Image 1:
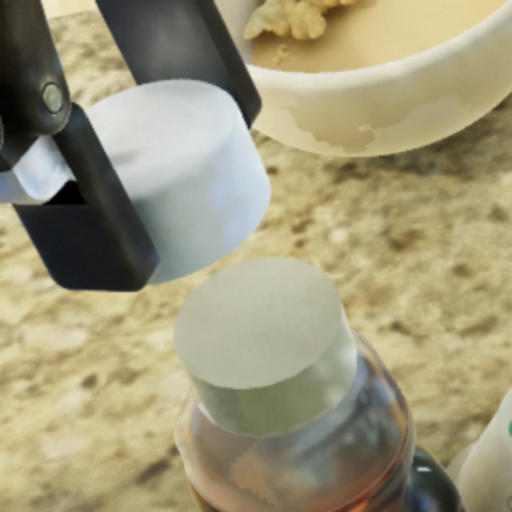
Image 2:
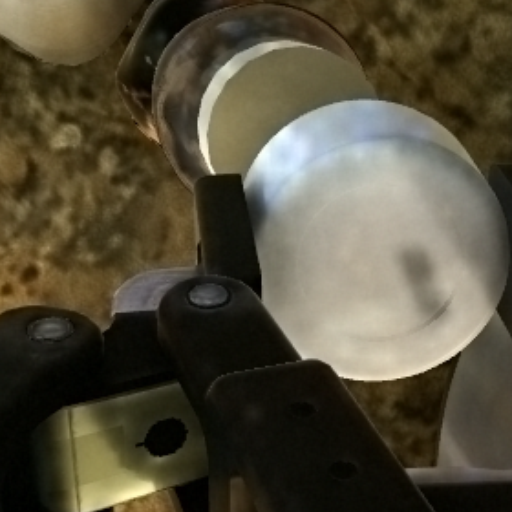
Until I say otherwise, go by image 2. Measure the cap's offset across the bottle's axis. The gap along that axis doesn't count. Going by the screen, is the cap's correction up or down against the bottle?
The correction is up on the screen.

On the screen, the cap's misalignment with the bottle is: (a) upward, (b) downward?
(b) downward

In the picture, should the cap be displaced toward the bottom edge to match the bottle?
No

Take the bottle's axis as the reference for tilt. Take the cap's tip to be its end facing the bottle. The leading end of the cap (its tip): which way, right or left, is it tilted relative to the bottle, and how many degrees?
Right, 6°

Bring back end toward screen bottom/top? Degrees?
Toward screen top, 6°

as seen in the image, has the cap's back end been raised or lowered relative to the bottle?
it's been lowered.

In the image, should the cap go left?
Yes
